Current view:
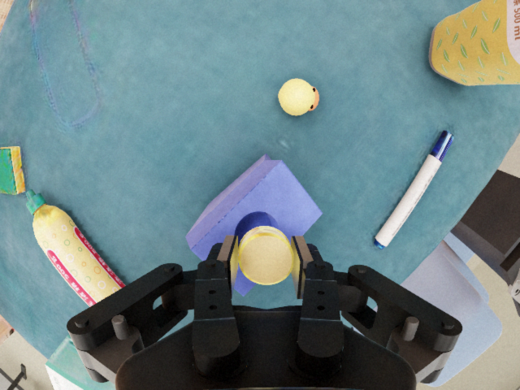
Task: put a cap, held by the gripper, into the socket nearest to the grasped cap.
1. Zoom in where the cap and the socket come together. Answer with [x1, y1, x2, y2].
[180, 180, 310, 310]
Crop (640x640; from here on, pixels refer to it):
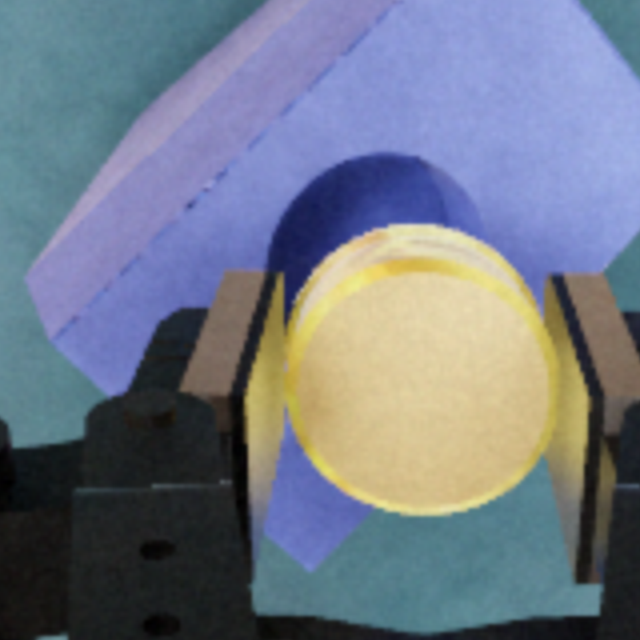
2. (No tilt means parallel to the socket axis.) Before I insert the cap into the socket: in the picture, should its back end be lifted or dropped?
Dropped
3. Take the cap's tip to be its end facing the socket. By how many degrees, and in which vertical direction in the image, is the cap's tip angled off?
6° down
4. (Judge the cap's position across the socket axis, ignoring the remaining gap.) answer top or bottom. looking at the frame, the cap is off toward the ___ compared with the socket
bottom
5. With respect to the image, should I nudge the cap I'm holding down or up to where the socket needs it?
up
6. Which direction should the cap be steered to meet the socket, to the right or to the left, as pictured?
It should be steered to the right.
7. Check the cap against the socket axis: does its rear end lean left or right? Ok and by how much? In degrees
Left, 21°
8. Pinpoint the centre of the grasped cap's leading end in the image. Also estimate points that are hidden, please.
[415, 348]
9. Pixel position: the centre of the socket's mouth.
[379, 268]
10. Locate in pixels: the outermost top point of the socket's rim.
[379, 151]
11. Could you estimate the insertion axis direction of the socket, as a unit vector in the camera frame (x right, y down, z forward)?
[-0.37, -0.11, 0.92]
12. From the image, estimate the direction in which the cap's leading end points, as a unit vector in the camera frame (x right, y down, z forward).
[0.00, -0.01, 1.00]
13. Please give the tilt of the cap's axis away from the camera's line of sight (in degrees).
13°
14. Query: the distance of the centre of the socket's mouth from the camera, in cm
19.4 cm
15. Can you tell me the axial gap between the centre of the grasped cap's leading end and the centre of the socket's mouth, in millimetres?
24.7 mm
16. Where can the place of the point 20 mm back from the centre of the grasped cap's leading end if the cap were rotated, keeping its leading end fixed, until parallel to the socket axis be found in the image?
[481, 399]
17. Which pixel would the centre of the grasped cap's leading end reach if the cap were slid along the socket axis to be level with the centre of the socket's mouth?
[350, 298]
